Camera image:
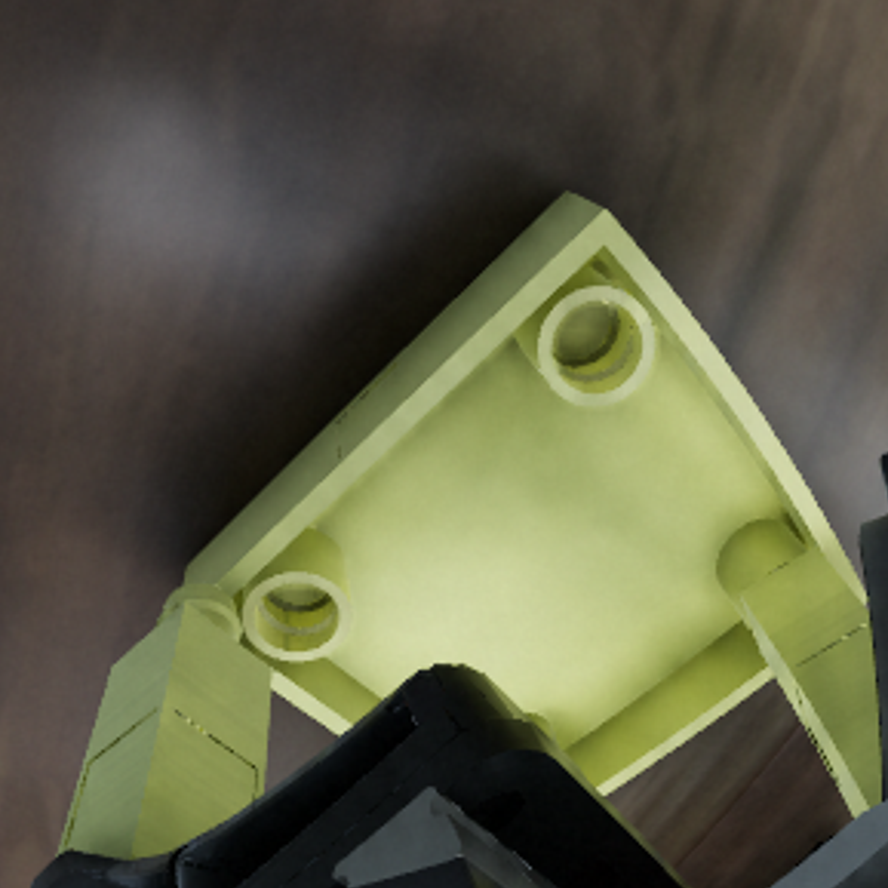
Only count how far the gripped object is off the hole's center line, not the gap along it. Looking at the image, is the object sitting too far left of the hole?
Yes
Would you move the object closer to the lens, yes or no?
No
